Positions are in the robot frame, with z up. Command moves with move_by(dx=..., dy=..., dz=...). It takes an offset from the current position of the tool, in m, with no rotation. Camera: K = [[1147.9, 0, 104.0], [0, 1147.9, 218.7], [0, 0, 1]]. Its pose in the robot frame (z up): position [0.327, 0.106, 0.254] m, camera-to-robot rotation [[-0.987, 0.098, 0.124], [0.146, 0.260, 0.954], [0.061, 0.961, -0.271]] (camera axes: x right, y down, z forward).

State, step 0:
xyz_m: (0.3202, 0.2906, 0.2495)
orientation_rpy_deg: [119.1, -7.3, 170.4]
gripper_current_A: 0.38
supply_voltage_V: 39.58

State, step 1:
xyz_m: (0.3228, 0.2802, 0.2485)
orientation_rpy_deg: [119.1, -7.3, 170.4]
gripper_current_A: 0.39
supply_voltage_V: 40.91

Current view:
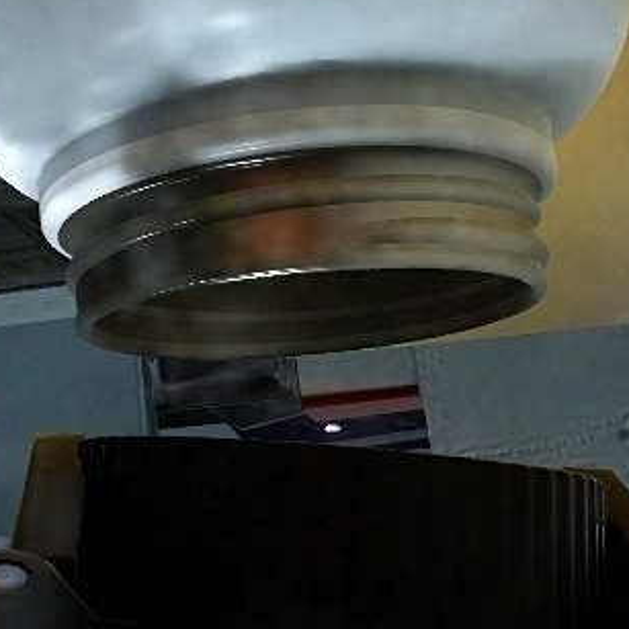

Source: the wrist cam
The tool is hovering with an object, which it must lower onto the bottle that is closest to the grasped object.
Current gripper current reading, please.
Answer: 0.39 A

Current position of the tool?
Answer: (0.3228, 0.2802, 0.2485)

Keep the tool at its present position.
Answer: move_by(dx=0.0000, dy=0.0000, dz=0.0000)
